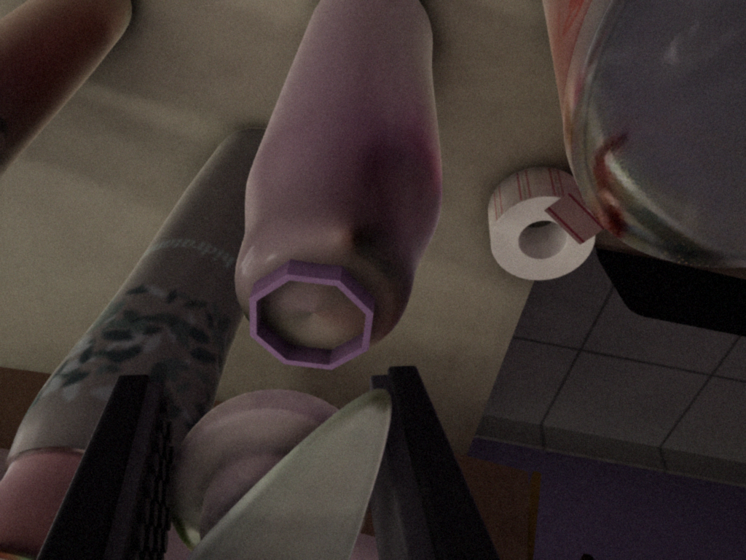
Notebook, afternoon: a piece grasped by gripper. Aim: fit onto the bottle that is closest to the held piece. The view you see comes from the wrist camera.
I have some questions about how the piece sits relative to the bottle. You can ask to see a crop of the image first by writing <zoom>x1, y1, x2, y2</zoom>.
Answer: <zoom>120, 110, 570, 560</zoom>
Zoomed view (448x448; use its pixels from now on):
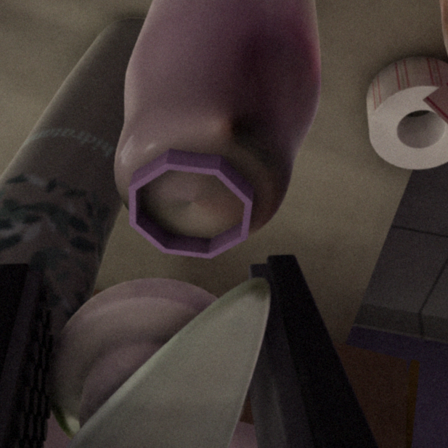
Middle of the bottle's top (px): [189, 214]
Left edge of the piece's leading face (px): [58, 346]
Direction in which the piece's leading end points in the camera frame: [-0.09, -0.29, 0.95]
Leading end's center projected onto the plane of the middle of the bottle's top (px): [188, 213]
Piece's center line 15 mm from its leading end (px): [150, 420]
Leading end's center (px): [155, 361]
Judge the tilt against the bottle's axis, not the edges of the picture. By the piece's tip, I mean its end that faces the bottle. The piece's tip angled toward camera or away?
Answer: away
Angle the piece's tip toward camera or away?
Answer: toward
